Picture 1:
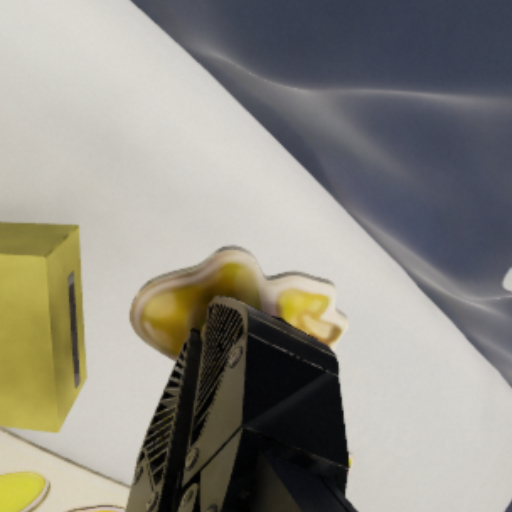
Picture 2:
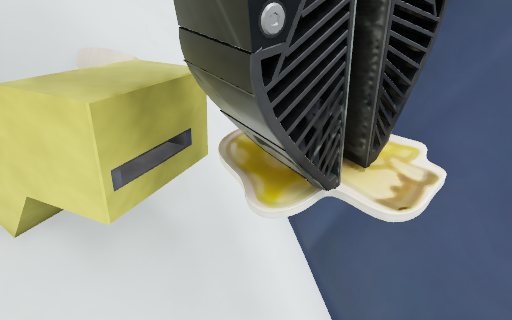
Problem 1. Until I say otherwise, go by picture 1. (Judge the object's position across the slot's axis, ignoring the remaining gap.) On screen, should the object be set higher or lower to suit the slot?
lower
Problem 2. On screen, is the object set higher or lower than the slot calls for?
higher
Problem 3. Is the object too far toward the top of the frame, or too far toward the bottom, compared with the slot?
Too far toward the top
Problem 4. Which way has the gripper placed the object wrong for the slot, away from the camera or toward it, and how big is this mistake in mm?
Toward the camera, 8.9 mm.
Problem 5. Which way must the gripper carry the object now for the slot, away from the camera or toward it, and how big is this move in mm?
Away from the camera, 8.9 mm.
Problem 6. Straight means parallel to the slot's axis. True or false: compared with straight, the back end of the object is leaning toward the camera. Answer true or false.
true
